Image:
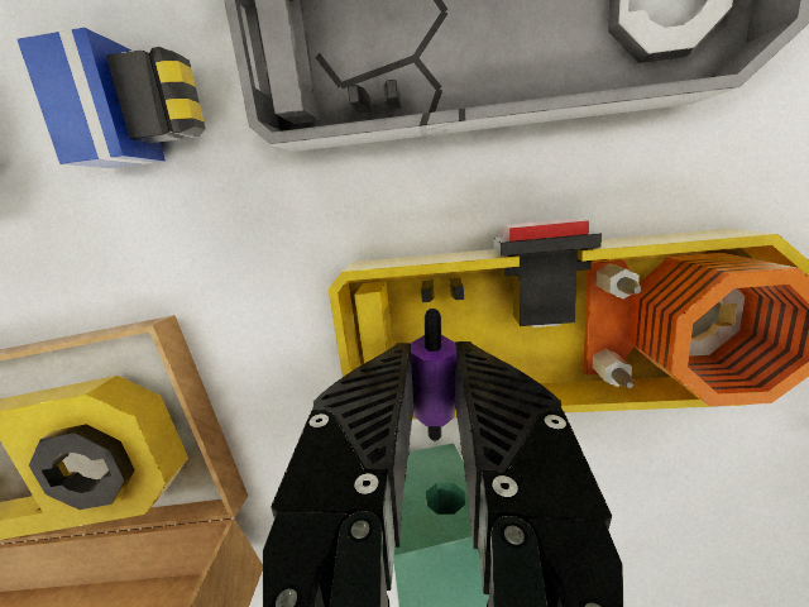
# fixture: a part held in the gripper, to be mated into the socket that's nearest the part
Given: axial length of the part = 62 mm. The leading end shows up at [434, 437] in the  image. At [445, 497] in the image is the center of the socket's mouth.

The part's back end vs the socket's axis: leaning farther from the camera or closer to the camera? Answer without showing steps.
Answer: closer
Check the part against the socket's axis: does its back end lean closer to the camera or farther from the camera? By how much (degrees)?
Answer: closer, 12.4°
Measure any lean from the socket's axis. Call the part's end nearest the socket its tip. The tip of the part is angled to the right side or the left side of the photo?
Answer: It is angled to the left side.
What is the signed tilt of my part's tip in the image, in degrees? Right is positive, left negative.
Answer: -2.6°
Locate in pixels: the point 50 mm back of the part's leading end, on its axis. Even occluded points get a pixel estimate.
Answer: [433, 339]
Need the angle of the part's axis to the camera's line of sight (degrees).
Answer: 40.9°
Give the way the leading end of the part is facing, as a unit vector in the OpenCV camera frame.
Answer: [0.05, 0.88, 0.48]
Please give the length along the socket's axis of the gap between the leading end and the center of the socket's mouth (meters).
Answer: 0.032 m
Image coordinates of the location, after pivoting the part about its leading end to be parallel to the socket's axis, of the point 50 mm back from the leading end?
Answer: [425, 326]
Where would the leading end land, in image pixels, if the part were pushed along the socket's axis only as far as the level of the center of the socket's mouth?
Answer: [439, 498]
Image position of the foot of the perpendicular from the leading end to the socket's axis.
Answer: [440, 436]
